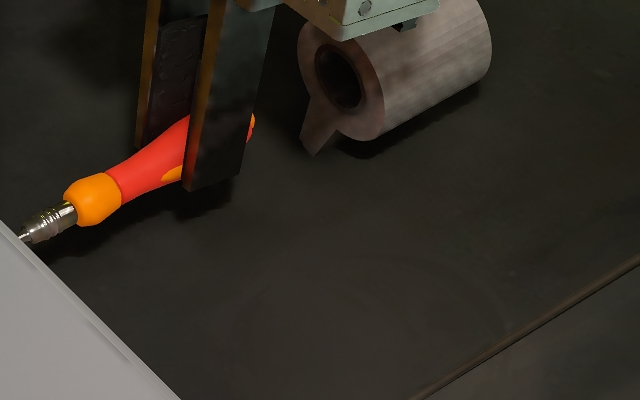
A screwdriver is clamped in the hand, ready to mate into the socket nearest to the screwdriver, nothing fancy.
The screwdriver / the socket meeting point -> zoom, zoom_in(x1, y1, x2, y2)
zoom_in(60, 0, 400, 340)
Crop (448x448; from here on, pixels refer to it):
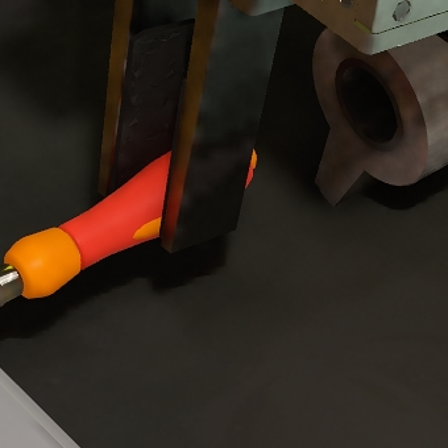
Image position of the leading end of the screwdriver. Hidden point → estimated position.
(251,151)
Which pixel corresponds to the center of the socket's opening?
(369,105)
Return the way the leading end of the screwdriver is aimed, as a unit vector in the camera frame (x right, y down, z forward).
[0.76, -0.44, 0.48]
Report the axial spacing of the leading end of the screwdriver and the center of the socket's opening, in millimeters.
40.7 mm
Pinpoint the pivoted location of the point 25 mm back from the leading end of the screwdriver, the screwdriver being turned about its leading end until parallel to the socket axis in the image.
(180,188)
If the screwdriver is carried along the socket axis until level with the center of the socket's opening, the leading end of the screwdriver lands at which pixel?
(361,92)
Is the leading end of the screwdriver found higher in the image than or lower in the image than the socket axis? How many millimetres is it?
Higher, 4.4 mm
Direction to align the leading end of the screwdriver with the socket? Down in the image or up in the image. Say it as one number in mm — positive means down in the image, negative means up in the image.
4.4
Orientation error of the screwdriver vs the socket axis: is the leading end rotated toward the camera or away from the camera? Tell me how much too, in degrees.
0°
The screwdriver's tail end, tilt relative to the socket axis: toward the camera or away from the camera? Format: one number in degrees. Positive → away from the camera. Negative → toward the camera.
0
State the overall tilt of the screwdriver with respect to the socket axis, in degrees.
0°
